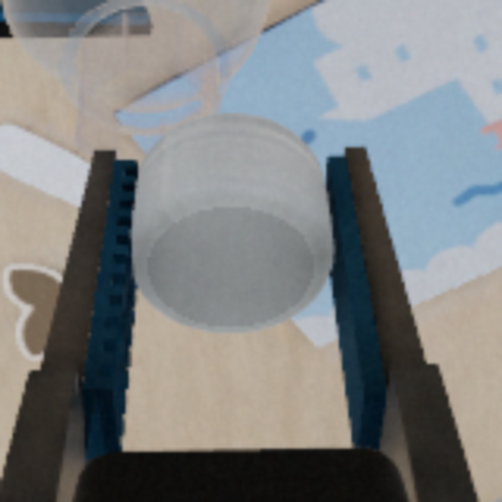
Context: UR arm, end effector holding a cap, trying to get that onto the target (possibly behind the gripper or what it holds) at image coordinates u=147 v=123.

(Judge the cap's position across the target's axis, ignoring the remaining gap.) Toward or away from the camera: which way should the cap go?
Toward the camera
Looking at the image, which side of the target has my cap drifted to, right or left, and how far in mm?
Right, 13.6 mm
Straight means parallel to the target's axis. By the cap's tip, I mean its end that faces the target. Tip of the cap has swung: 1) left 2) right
2
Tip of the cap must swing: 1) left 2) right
1
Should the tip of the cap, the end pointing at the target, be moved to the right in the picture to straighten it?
No
